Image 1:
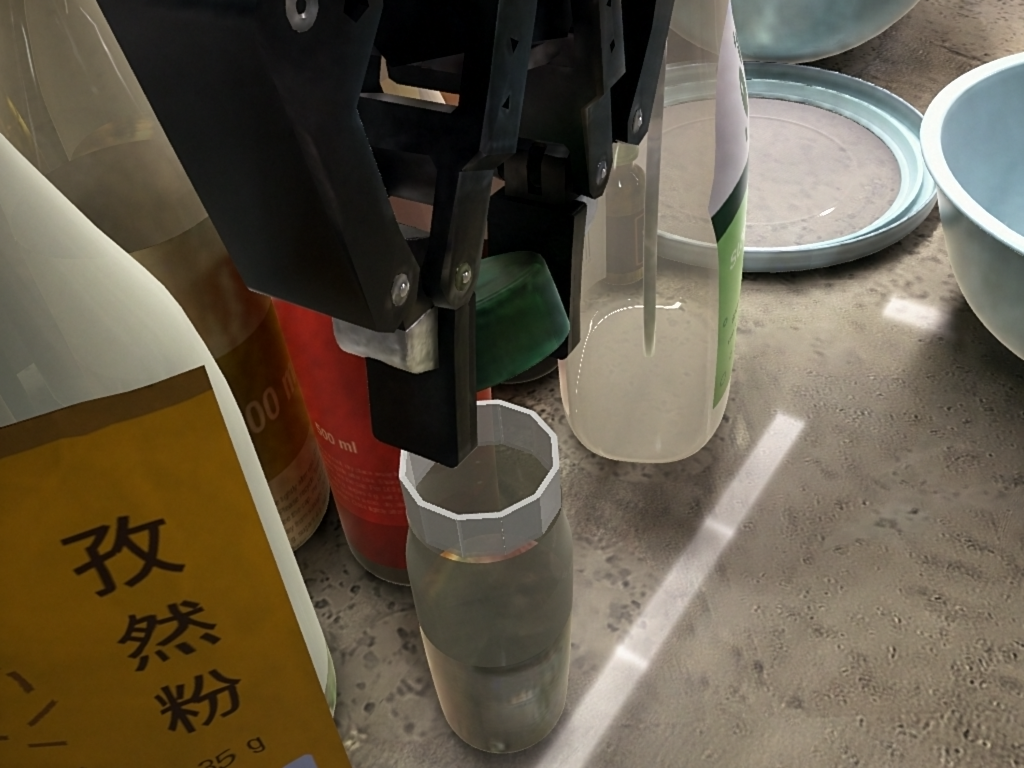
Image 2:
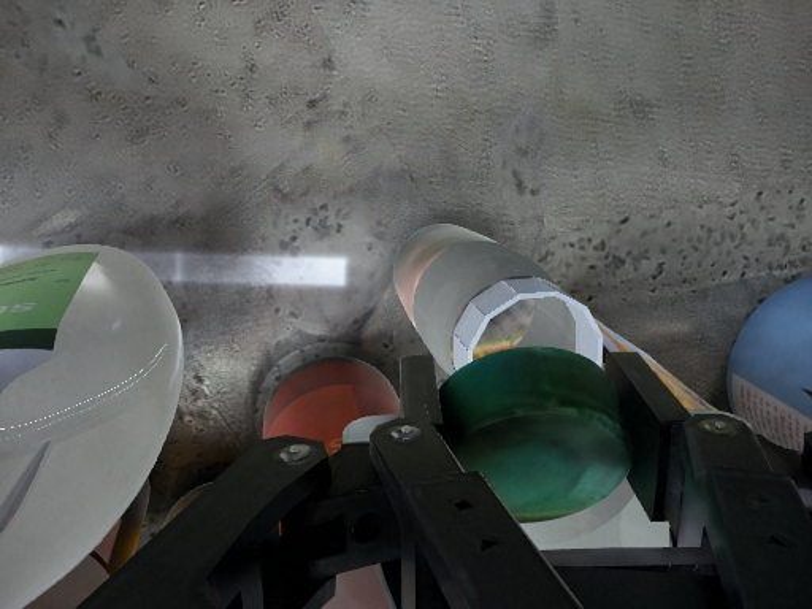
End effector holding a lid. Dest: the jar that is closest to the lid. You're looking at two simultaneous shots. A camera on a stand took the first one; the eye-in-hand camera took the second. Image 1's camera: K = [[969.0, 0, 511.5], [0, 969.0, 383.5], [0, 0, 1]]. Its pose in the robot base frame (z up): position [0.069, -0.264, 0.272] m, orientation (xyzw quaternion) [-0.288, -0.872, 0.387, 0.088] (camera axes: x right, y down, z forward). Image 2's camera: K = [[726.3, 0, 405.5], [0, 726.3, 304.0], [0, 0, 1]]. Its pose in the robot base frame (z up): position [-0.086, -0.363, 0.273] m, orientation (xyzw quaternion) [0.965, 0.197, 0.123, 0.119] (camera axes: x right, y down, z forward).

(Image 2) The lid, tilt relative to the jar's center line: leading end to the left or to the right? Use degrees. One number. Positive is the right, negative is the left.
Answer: 8

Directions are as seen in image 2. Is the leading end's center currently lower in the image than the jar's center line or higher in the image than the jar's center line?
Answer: lower

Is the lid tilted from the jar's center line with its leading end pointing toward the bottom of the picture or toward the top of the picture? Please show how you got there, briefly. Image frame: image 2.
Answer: Leading end at (520, 408)
10 mm back along its center line: (527, 444)
If it were straight, that would be at (536, 427)
The difference has a component of 18.3 px toward the bottom of the picture
At about 4.24 px/mm, that's 18.3 / 4.24 = 4.3 mm
Its tail end leans asin(4.3 / 10) = 25° that way, so its leading end points toward the top of the picture
So: up
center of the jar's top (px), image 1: (479, 456)
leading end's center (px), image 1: (482, 360)
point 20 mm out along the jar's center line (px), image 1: (470, 392)
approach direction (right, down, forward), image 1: [0.07, 0.72, 0.69]
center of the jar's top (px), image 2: (536, 360)
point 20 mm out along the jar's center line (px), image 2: (567, 391)
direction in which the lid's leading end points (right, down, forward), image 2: [-0.03, -0.67, 0.74]
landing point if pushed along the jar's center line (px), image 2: (495, 377)
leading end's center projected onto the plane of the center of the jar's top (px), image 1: (489, 421)
